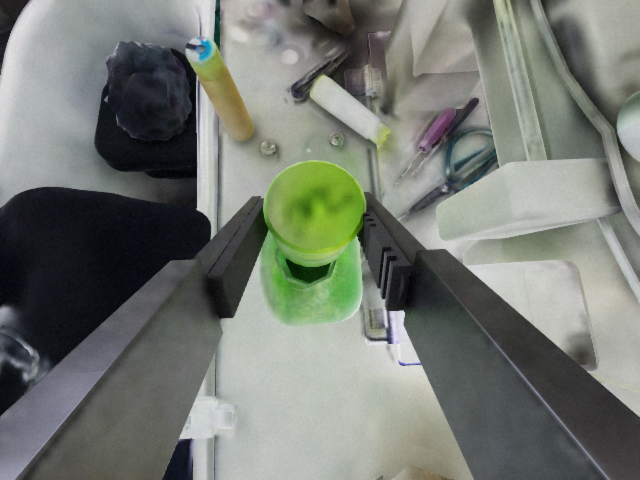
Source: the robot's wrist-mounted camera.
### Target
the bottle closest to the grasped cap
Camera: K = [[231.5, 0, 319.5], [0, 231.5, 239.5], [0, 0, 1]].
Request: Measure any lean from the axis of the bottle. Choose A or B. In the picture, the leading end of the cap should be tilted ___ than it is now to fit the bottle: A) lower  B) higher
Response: B
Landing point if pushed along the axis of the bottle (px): (312, 229)
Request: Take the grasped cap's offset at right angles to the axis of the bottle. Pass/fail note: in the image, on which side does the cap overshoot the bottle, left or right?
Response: Right
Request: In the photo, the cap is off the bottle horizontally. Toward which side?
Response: The right side
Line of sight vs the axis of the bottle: 5.9 degrees
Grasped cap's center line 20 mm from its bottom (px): (310, 212)
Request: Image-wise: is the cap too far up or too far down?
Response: Too far up
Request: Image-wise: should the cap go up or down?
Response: Down
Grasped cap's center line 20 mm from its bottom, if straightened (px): (311, 216)
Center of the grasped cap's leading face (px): (312, 227)
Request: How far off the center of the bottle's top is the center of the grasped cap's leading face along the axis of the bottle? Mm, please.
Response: Hard to tell when looking along the axis: roughly 0 to 12 mm. A side view would settle it.
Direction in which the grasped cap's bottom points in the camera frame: [0.00, 0.23, 0.97]
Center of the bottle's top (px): (306, 254)
